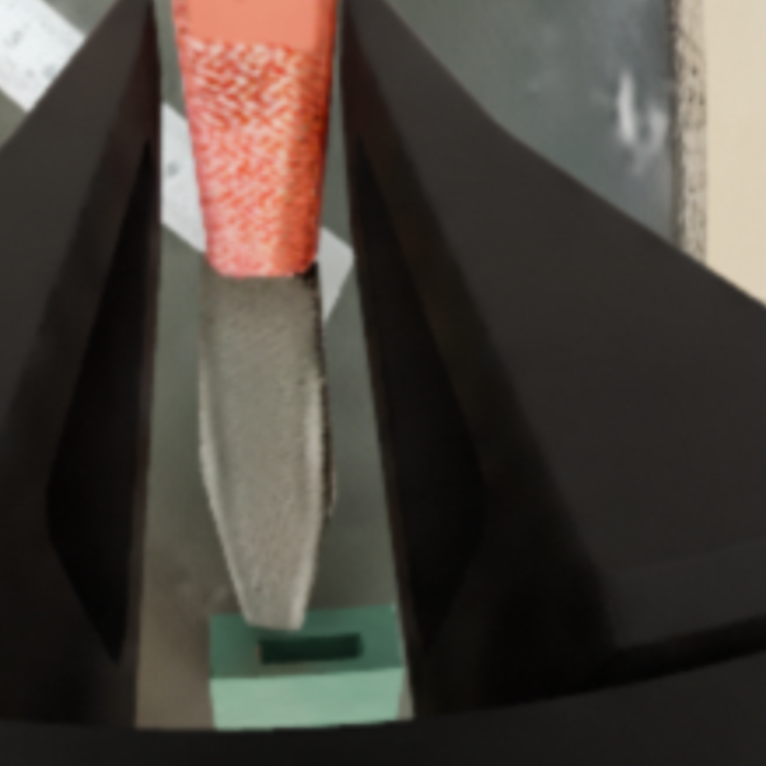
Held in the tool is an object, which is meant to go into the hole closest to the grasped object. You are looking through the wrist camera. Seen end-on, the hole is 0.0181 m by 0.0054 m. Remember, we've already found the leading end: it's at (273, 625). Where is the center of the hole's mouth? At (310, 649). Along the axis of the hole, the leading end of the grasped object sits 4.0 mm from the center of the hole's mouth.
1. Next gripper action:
Tilt the object's tail end 4 degrees away from the camera, pivoting on its leading end. Roll it 13 degrees counterclockwise, as seen from its tail end. Shift the object 6.1 mm right and 3.1 mm toward the camera. Then guide it straight in.

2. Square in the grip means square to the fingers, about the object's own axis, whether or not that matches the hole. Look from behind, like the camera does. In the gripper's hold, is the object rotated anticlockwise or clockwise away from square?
It's rotated clockwise by 12 degrees.

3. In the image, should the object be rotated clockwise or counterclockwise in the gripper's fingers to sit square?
counterclockwise
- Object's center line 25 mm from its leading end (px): (271, 560)
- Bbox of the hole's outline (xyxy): [255, 633, 364, 664]
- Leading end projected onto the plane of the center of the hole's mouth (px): (273, 635)
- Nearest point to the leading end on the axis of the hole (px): (310, 639)
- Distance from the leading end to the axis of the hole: 6.9 mm
